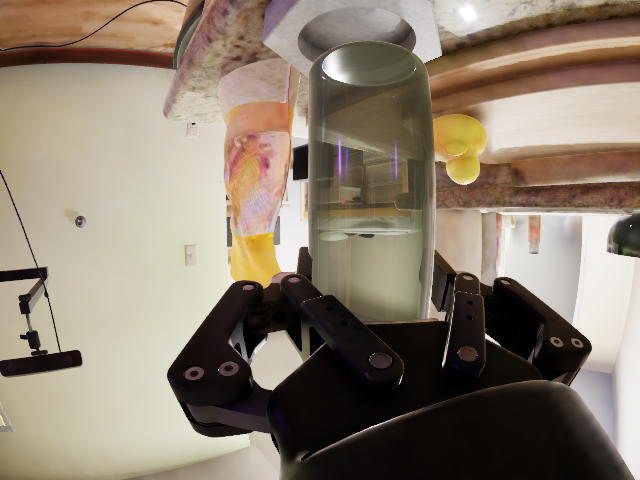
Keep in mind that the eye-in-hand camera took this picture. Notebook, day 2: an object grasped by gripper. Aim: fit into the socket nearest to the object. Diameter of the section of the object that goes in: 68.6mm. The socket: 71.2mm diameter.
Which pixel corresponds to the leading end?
(368, 66)
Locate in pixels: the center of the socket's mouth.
(357, 43)
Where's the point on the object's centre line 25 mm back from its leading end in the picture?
(369, 104)
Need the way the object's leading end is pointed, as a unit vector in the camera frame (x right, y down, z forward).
[0.00, -1.00, -0.10]
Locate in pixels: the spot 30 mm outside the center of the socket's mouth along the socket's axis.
(360, 85)
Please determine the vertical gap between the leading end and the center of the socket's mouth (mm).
16.9
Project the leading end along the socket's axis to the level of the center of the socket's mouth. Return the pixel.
(366, 44)
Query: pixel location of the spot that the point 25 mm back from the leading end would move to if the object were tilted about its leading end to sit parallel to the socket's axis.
(370, 104)
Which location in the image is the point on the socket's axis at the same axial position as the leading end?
(358, 66)
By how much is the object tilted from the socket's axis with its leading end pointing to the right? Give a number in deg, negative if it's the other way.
1
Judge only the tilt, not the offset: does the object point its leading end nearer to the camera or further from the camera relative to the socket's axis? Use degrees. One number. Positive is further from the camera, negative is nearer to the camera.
-2
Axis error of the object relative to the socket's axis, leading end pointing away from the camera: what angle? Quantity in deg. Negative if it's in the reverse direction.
-2
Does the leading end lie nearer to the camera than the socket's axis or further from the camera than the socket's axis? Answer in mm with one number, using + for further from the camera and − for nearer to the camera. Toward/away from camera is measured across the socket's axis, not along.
1.3
